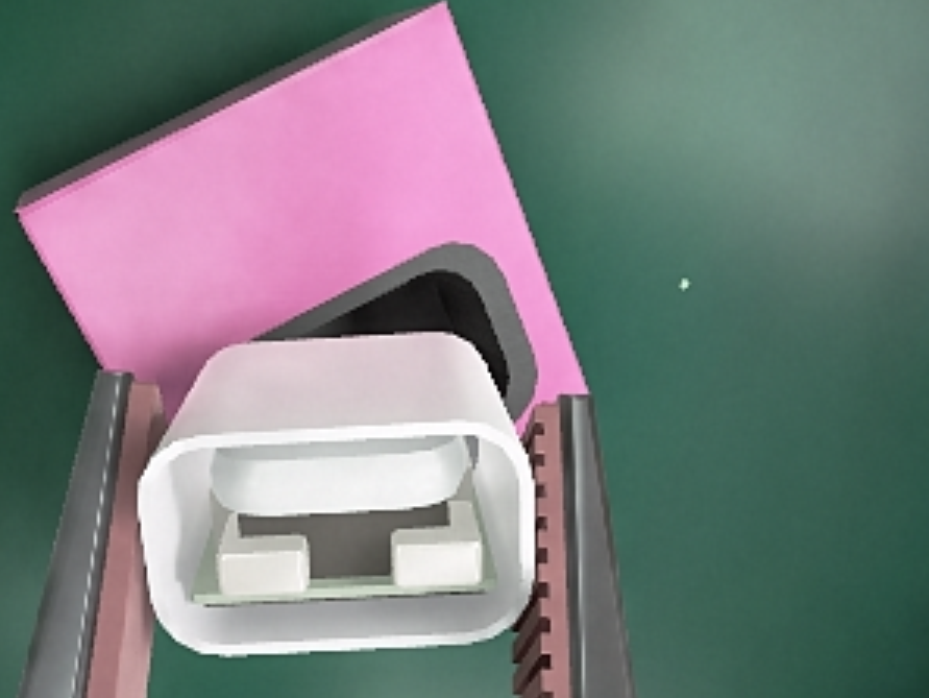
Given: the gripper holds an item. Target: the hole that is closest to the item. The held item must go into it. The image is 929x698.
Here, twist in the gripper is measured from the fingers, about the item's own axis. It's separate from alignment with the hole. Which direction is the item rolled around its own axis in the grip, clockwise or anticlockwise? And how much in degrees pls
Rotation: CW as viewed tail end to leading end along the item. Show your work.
Across its leading end, its midline runs from [204, 427] to [485, 412]
Square in the fingers, that would run from [203, 412] to [485, 427]
So it's rolled about 6° anticlockwise
Final answer: 6° anticlockwise

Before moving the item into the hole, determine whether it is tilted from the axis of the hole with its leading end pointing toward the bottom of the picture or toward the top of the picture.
up

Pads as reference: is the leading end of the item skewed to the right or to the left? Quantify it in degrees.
0°

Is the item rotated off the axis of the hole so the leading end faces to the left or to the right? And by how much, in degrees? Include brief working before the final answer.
Leading end at [344, 420]
30 mm back along its center line: [340, 492]
If it were straight, that would be at [402, 482]
The difference has a component of 60.2 px to the left
At about 7.68 px/mm, that's 60.2 / 7.68 = 7.8 mm
Its tail end leans asin(7.8 / 30) = 15° that way, so its leading end points to the right
Final answer: 15° right

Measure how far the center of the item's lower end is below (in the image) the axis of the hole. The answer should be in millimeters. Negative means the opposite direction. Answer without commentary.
-0.8

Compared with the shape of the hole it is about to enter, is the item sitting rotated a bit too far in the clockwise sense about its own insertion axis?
Yes

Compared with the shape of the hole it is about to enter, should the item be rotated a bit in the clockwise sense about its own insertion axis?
No

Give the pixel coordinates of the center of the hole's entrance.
[377, 390]

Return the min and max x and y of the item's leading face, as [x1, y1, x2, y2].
[200, 331, 485, 503]

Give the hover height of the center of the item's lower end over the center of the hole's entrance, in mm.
19.4

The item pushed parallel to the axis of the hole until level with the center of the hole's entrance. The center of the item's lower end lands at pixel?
[316, 389]

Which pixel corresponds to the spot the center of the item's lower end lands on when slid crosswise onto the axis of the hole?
[411, 420]
